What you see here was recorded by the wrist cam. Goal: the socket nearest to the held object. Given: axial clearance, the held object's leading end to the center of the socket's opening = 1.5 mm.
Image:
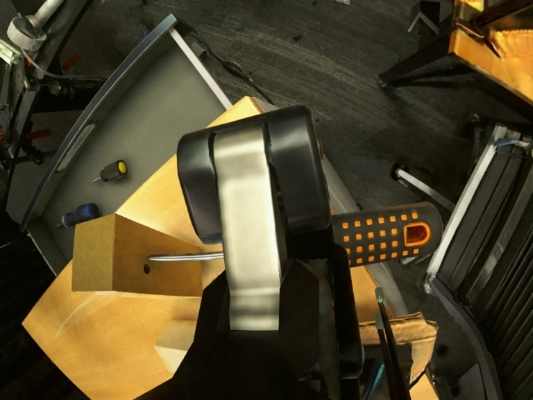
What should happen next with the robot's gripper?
Swing the held object's tail end 4° toward the top of the picture and 5° toward the viewer, pivoting on its leading end. Move the held object 7 mm toward the bottom of the picture. Then slide it straight in.
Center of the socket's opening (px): x=146, y=269
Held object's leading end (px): x=147, y=258
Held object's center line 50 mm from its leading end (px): x=218, y=253
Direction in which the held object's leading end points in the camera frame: [-0.98, 0.13, 0.15]
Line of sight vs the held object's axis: 55°
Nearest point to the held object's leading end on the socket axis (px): x=148, y=268
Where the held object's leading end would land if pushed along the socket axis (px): x=145, y=258
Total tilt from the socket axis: 7°
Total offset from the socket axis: 7 mm
